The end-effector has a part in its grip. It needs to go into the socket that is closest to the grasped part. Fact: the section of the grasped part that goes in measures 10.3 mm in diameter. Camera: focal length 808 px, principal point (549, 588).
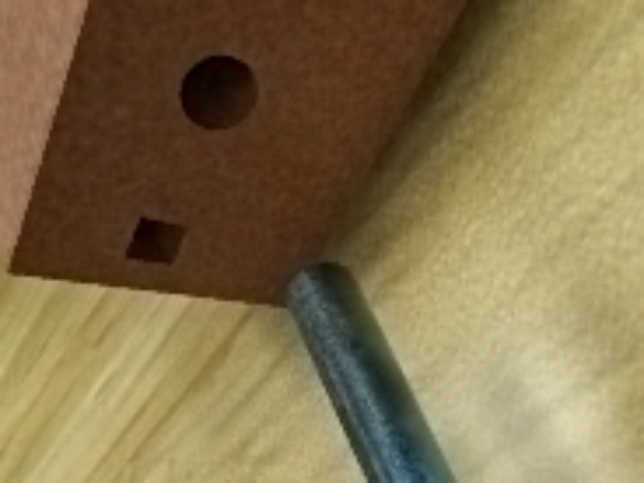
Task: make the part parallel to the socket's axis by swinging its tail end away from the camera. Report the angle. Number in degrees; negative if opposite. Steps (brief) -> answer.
If it were straight, the part would be seen about 53° from end-on
It's seen about 48° from end-on
Its tail end leans 53 - 48 = 5° closer to the camera, so its leading end points farther from the camera
Answer: 5
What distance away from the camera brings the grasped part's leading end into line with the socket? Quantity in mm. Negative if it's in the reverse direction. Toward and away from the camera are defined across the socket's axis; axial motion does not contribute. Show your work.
Leading end at (320, 289), socket at (220, 94)
Gap along the axis ≈ 33.9 mm
Pushed straight in, it lands at (212, 119)
Its miss has a component of 17.3 px farther from the camera
Scale that way ≈ 6.3 px/mm
Offset = 17.3 / 6.3 = 2.7 mm
Answer: -2.7
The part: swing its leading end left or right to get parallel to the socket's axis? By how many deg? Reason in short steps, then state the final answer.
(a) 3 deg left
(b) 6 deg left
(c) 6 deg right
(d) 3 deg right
Leading end at (320, 289)
20 mm back along its center line: (373, 401)
If it were straight, that would be at (391, 400)
The difference has a component of 15.4 px left
At about 7.57 px/mm, that's 15.4 / 7.57 = 2.0 mm
Its tail end leans asin(2.0 / 20) = 6° that way, so its leading end points right
Answer: b
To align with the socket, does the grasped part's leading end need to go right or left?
Right
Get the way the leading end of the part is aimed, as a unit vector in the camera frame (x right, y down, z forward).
[-0.43, -0.85, 0.30]
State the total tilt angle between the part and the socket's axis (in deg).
8
